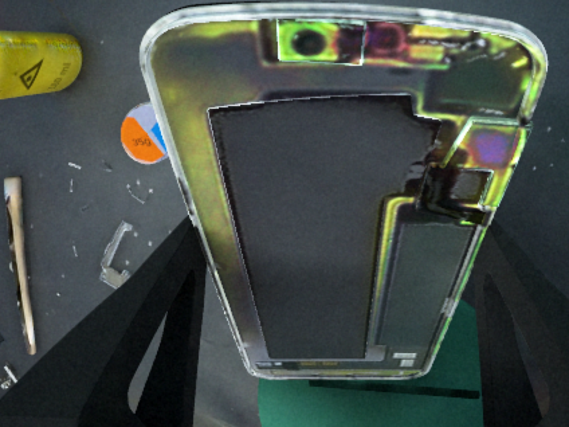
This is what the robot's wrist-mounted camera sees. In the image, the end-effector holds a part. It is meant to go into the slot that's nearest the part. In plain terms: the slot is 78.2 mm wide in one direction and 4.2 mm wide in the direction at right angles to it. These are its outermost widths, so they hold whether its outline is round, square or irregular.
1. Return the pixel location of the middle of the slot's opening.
(395,388)
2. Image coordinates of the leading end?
(336,377)
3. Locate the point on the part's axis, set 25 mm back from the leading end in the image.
(337,353)
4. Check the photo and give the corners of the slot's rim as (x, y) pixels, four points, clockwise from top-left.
(308,377), (479,390), (479,399), (307,386)
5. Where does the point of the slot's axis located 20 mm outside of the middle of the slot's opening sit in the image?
(400,368)
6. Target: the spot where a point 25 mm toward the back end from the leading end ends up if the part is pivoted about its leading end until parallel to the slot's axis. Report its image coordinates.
(336,349)
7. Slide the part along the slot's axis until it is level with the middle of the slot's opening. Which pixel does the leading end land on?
(336,385)
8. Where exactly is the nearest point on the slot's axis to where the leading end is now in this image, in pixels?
(396,381)
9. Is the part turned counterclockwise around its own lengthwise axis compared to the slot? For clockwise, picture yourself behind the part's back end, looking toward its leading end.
yes
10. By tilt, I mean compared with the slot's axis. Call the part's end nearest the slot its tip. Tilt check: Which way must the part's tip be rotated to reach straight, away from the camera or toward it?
The tip must be rotated 3° toward the camera.
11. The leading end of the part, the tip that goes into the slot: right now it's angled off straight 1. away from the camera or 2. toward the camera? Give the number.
1
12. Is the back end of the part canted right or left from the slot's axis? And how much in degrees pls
1 degree right
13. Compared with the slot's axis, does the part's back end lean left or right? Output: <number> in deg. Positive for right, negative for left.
1
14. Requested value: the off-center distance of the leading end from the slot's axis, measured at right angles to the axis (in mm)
26.2
